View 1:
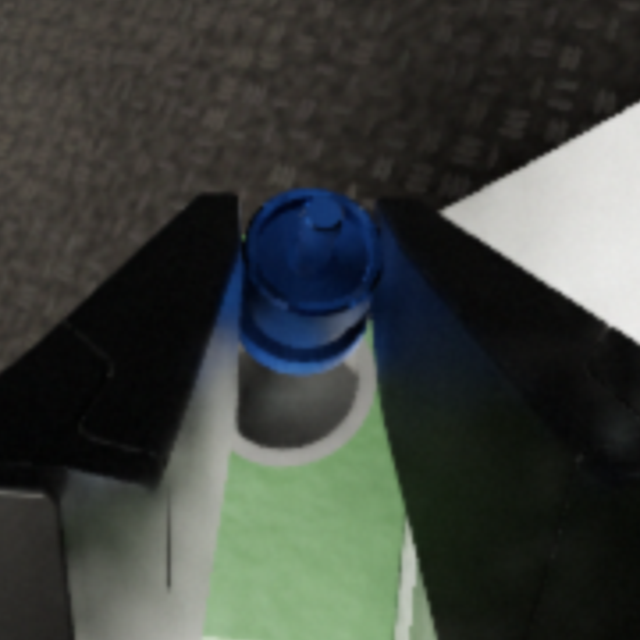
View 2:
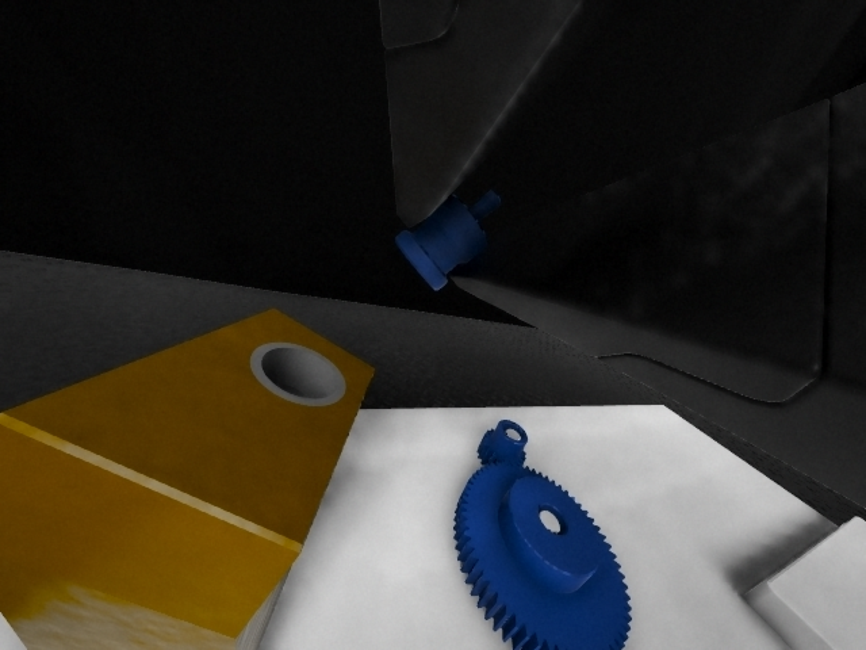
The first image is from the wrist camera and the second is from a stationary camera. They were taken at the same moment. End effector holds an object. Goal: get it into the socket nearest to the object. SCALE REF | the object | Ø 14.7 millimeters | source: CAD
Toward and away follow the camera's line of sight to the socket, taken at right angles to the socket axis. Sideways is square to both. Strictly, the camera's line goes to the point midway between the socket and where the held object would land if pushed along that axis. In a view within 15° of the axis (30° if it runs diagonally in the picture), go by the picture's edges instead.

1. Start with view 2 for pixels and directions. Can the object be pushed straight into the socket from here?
No. Tilt the object's rear end 15 degrees to the left, pivoting on its leading end. Move the object 9 mm to the left and 8 mm further from the camera. Then push it straight in.
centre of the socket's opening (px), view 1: [287, 382]
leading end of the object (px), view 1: [298, 311]
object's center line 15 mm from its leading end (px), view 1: [314, 249]
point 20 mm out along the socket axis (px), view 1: [259, 326]
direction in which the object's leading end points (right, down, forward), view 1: [-0.07, 0.59, 0.81]
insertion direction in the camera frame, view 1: [0.19, 0.61, 0.77]
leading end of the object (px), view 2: [415, 266]
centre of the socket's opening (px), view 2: [302, 371]
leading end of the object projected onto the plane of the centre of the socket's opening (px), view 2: [324, 403]
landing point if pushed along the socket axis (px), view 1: [348, 433]
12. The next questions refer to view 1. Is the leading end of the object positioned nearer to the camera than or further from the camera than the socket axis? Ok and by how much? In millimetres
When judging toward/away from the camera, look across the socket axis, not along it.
nearer, 11 mm
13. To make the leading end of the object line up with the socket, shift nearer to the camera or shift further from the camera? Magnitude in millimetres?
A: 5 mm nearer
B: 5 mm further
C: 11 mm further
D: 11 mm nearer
C
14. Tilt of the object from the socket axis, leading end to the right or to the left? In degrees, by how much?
left, 13 degrees
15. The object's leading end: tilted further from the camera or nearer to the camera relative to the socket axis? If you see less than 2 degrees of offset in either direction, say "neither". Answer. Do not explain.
further
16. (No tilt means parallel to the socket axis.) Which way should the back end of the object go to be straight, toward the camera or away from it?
Away from the camera, by 8°.
